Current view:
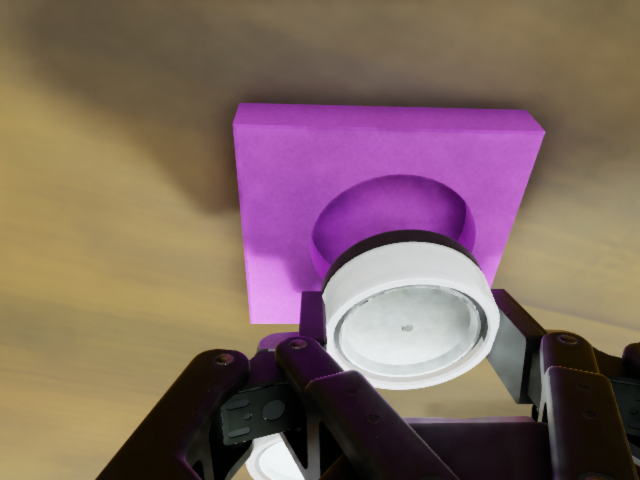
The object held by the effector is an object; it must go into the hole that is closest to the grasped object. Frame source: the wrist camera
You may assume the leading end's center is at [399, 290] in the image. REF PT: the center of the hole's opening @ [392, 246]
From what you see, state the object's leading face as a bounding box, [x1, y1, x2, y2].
[320, 227, 480, 340]

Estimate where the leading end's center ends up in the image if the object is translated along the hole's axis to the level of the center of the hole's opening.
[395, 269]

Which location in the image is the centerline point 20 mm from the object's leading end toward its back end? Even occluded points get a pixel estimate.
[408, 333]

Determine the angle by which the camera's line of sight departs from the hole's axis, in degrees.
40 deg

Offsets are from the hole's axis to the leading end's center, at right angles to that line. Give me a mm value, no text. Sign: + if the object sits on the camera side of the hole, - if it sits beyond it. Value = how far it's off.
-12

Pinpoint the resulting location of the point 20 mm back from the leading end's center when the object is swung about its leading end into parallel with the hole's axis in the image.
[408, 332]

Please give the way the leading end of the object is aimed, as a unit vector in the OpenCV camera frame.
[-0.02, -0.64, 0.77]

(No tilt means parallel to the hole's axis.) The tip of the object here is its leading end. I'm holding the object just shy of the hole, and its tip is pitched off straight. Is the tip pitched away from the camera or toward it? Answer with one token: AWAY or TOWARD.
TOWARD

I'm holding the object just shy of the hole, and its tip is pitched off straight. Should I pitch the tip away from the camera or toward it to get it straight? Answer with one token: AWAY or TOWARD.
AWAY

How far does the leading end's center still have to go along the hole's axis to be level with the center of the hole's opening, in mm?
12 mm

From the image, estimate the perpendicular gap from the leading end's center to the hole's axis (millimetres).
12 mm
